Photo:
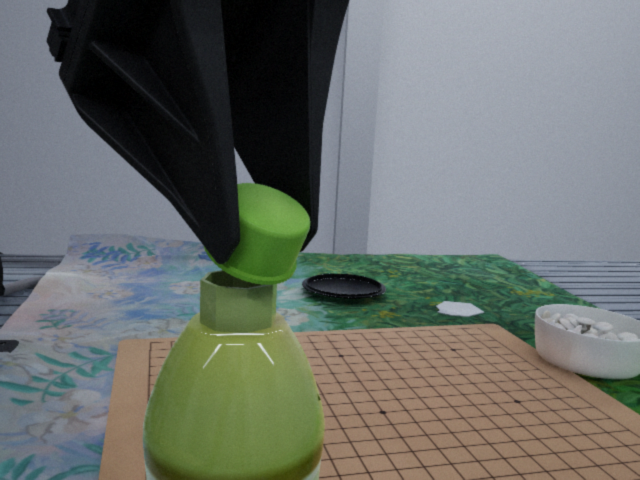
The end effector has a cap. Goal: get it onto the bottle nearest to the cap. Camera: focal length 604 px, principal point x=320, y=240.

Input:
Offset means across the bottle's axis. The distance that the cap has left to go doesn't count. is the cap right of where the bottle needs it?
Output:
yes

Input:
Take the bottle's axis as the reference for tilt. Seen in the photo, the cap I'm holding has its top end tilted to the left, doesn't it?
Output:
No

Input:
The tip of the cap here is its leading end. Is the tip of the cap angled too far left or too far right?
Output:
Too far left

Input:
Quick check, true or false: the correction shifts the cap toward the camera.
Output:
False

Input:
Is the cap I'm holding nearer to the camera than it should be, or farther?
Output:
It's nearer than it should be.

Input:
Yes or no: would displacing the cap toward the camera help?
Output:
No

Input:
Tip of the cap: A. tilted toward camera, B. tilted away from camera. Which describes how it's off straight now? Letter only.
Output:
B

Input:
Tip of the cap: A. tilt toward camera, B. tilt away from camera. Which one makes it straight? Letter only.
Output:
A

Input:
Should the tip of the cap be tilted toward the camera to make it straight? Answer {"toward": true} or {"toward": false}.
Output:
{"toward": true}
